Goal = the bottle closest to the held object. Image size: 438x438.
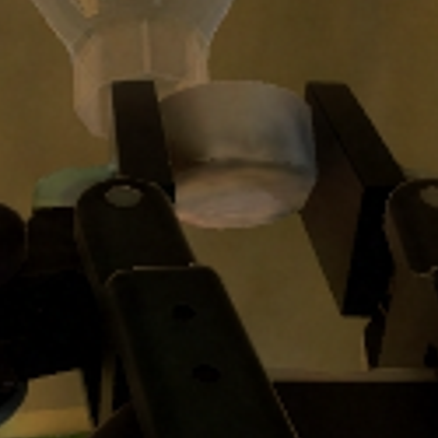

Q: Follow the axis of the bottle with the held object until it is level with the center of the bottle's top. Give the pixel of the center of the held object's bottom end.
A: [224, 102]
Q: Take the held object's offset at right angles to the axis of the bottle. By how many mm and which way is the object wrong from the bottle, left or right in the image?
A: 13.8 mm right
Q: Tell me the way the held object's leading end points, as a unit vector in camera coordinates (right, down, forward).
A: [0.00, -0.91, 0.42]
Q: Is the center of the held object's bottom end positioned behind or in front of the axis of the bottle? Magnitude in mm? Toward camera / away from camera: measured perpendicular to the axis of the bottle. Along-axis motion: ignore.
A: 0.2 mm in front
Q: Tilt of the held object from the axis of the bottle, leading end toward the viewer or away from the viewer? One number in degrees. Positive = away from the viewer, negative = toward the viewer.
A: -4
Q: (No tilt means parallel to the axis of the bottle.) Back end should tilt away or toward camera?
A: toward
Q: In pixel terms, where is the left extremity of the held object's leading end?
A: [141, 125]
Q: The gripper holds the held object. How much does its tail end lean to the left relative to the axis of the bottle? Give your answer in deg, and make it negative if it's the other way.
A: 1
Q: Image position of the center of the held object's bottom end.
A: [226, 120]
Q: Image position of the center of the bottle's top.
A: [142, 109]
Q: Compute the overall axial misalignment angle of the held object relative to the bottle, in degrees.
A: 4
